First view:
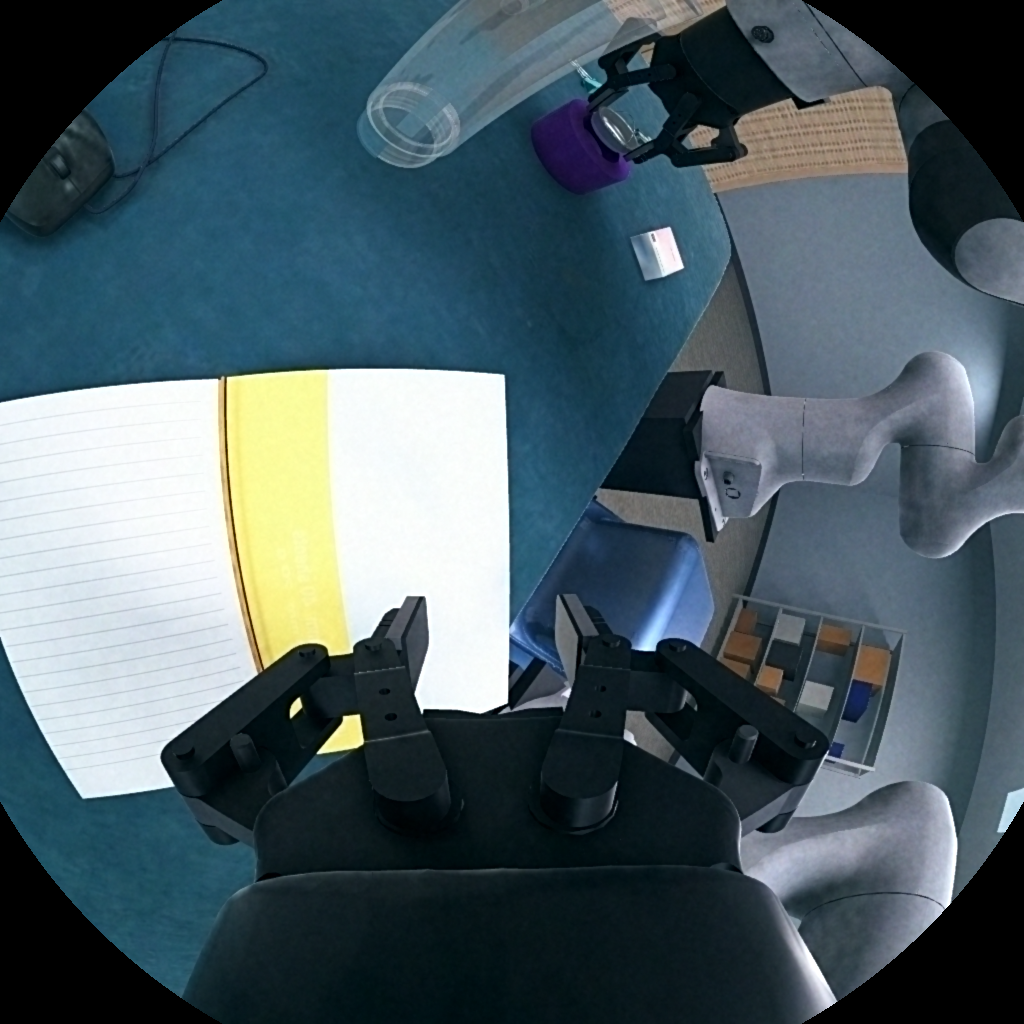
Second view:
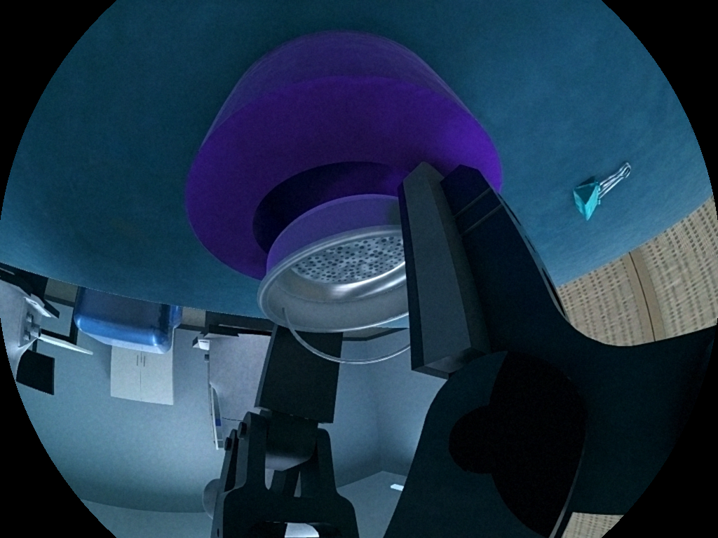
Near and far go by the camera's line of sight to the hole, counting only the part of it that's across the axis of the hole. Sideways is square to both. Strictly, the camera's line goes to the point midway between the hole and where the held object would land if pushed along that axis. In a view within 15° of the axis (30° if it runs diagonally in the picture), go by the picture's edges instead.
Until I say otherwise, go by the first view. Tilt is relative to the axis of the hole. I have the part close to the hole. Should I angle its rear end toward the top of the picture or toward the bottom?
Bottom

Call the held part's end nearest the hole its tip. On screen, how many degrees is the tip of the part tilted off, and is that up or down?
7°, down

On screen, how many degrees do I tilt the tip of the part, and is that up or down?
7°, up

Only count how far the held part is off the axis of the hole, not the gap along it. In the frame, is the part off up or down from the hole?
up
